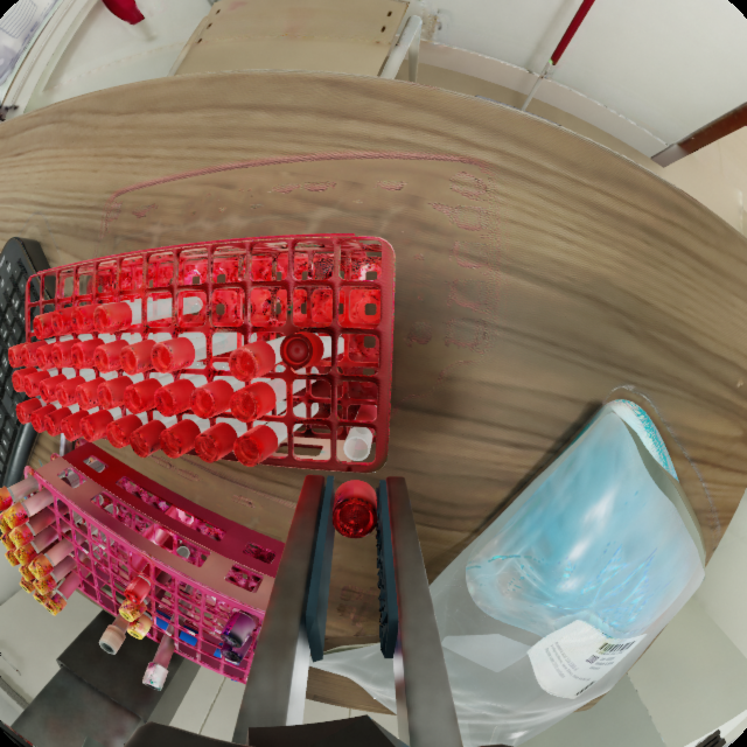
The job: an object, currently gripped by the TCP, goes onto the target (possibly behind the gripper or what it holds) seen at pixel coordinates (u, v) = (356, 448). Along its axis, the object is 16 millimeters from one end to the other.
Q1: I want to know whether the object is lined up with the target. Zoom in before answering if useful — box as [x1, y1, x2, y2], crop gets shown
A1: [270, 420, 430, 580]
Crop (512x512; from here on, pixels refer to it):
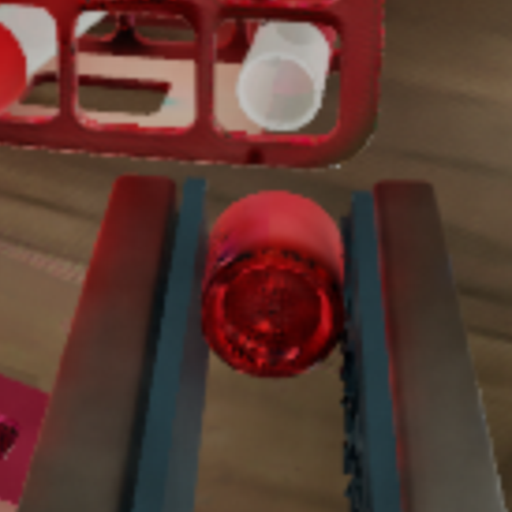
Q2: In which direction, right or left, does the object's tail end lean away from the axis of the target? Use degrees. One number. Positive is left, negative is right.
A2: -3
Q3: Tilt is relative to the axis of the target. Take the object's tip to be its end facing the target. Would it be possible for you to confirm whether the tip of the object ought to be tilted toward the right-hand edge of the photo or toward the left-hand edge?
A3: It ought to be tilted toward the right-hand edge.
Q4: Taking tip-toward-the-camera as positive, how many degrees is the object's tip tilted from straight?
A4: -7 degrees
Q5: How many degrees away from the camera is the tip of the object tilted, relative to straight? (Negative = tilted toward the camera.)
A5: 7°
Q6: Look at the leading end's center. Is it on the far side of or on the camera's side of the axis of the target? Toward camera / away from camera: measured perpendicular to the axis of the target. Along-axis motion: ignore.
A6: far side
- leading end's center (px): (275, 253)
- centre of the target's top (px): (279, 92)
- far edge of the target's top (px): (269, 130)
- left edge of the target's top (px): (236, 81)
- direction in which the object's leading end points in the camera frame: [-0.03, -0.04, 1.00]
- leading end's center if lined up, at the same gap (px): (248, 195)
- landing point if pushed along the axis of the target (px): (300, 140)
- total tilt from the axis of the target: 8°
